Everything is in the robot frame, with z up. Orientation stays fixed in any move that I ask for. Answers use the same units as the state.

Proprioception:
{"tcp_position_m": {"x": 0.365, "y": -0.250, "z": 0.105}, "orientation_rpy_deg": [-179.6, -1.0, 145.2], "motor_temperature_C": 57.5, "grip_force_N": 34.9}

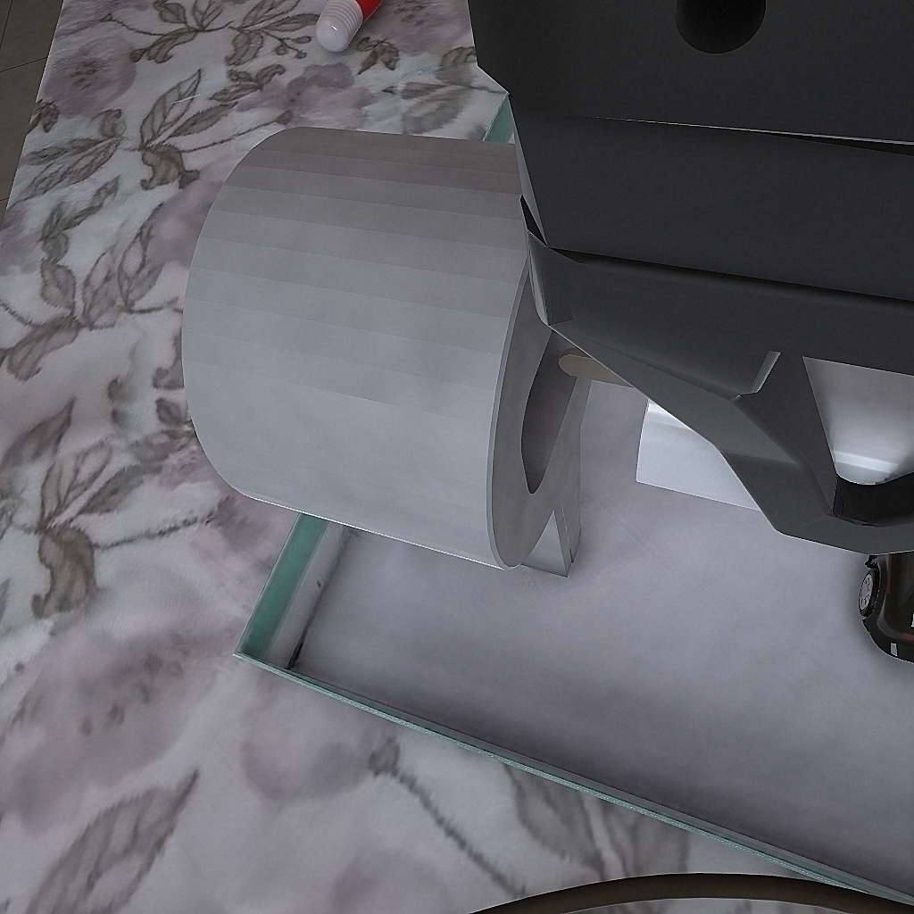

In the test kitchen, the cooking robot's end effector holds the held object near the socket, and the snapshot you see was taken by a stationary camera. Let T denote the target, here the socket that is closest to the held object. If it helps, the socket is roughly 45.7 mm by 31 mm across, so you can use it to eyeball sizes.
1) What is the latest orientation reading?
[-179.6, -1.0, 145.2]
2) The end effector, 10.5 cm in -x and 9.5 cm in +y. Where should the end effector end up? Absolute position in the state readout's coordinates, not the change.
{"x": 0.260, "y": -0.155, "z": 0.105}
